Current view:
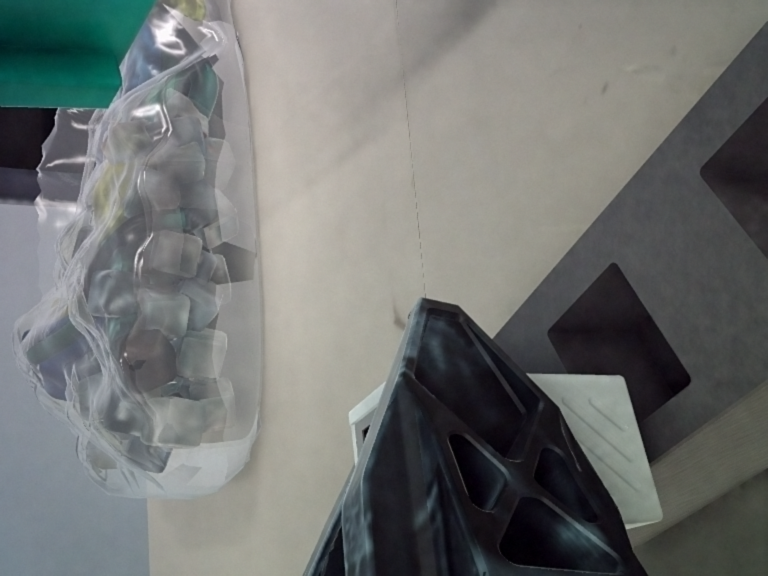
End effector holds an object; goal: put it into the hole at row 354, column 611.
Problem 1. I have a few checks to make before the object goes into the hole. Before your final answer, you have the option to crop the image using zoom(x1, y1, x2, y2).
zoom(328, 136, 768, 576)
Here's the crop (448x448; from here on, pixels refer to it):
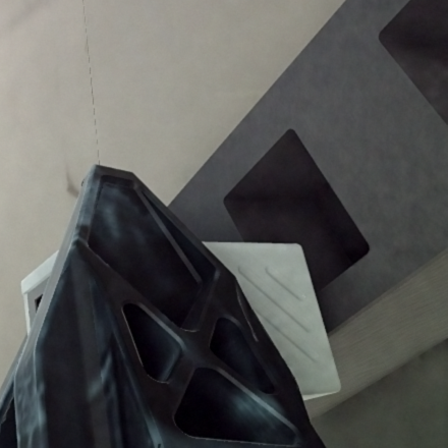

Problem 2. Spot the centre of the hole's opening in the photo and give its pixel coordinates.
(288, 222)

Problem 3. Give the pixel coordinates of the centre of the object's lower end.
(282, 328)

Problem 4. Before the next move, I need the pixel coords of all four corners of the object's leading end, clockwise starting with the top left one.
(231, 278), (303, 242), (345, 391), (262, 411)

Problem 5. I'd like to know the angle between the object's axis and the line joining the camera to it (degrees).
48.9

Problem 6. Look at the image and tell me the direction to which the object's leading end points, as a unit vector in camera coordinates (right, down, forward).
[0.91, 0.06, 0.41]

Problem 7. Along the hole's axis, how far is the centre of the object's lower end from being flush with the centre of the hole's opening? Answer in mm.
4.0 mm

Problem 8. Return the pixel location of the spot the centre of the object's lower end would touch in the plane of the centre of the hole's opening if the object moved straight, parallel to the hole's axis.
(302, 325)

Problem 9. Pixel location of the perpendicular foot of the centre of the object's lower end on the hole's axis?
(268, 223)

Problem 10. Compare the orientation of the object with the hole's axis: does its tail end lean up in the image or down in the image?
Up

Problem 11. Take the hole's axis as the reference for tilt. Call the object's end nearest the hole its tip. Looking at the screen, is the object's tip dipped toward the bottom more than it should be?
Yes

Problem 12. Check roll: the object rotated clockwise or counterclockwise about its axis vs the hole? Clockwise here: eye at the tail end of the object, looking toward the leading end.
Clockwise

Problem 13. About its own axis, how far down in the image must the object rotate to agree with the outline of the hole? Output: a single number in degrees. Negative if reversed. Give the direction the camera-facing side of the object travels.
-13.2

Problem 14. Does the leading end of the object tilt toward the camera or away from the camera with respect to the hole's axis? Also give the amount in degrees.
5.8 degrees toward

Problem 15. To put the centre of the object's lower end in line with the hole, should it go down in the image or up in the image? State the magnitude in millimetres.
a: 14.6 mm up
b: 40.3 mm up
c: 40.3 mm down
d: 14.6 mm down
a

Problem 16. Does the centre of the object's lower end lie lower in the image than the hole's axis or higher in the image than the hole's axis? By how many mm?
14.6 mm lower
